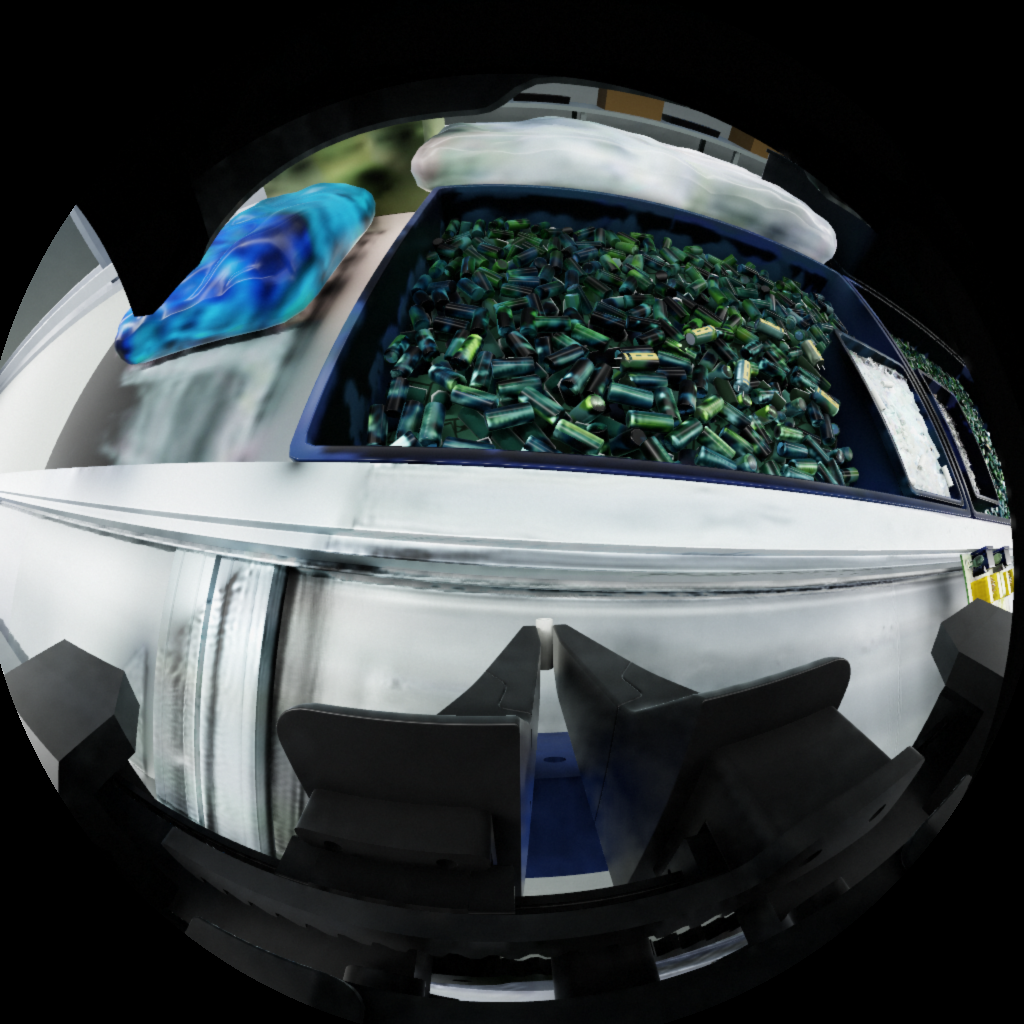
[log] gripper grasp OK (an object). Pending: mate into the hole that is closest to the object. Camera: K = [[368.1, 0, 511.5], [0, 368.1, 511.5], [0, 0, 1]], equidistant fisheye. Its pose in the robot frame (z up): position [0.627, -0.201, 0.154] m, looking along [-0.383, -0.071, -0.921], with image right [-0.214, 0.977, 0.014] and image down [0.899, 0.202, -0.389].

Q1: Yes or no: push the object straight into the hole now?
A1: No. Swing the object's tail end 16 deg farther from the camera, pivoting on its leading end. Move the object 2.7 mm right. Then slide it straight in.
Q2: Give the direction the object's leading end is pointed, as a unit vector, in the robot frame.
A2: [0.93, 0.23, -0.27]
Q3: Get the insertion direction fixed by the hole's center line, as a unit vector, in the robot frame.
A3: [0.98, 0.21, 0.00]
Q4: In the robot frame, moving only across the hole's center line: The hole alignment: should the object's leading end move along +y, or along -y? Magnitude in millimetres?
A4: +y, 2.7 mm
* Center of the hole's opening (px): (554, 759)
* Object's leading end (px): (545, 668)
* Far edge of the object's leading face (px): (545, 665)
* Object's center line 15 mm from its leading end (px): (544, 619)
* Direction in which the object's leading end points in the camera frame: [0.03, 0.99, -0.13]
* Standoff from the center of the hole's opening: 28.8 mm
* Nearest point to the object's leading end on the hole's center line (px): (554, 667)
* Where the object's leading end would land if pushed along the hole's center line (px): (545, 760)
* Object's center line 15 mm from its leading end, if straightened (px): (544, 618)
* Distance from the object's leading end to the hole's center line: 2.8 mm
